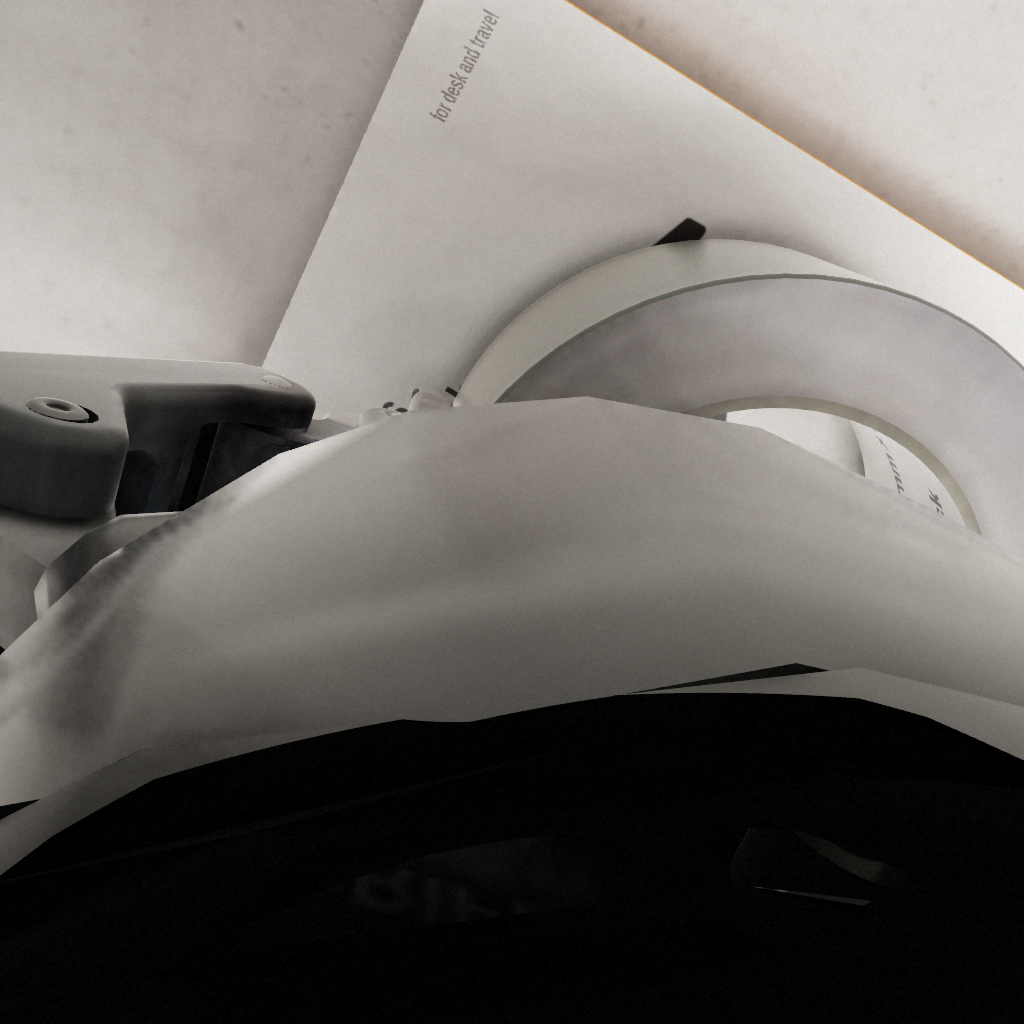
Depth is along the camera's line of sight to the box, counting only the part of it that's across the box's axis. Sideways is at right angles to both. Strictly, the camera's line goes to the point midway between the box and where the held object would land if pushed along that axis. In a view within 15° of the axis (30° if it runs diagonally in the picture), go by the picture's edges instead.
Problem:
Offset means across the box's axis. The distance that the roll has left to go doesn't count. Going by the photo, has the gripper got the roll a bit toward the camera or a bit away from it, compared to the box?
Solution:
A bit away from the camera, 6.0 mm.

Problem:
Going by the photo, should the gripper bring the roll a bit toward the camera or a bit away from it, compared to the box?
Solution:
A bit toward the camera, 6.0 mm.

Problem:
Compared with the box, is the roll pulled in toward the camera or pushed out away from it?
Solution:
Pushed out

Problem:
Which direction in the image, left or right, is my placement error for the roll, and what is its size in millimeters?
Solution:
Left, 9.2 mm
